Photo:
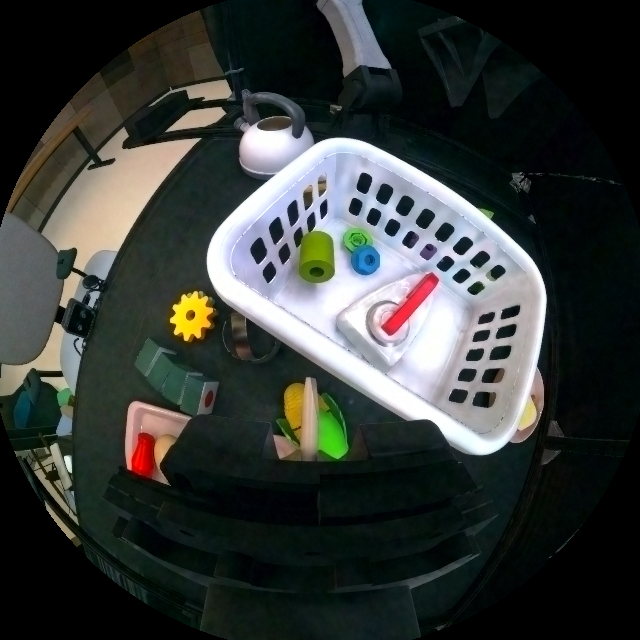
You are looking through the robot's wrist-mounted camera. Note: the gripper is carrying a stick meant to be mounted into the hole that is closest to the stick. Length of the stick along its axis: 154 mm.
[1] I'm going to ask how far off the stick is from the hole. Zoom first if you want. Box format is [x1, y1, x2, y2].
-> [150, 240, 420, 510]
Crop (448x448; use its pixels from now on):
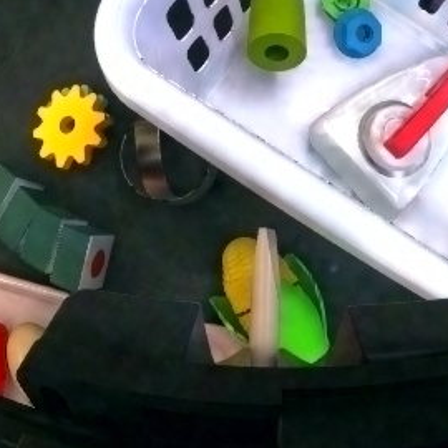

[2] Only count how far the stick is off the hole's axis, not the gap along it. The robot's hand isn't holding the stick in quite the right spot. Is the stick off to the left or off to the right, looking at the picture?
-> It's off to the left.

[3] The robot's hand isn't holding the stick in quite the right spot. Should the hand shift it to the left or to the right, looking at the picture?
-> It should shift it to the right.

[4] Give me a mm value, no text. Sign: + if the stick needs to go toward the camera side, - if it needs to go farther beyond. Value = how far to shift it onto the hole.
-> -2.5

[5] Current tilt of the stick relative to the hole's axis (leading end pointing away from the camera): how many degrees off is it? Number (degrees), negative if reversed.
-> -10.8

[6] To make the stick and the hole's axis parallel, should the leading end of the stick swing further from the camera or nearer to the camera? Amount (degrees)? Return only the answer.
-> 10.8° further

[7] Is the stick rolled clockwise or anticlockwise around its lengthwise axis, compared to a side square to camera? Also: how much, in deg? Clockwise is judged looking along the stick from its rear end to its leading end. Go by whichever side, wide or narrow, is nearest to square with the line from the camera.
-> 17.7° anticlockwise

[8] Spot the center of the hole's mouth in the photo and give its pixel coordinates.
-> [276, 53]

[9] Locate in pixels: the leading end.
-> [267, 228]

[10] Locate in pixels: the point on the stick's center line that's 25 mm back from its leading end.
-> [265, 288]

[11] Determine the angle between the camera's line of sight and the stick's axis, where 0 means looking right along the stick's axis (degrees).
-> 86.3

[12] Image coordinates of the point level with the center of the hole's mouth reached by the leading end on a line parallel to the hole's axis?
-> [270, 50]

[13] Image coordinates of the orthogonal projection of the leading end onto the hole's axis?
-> [275, 230]
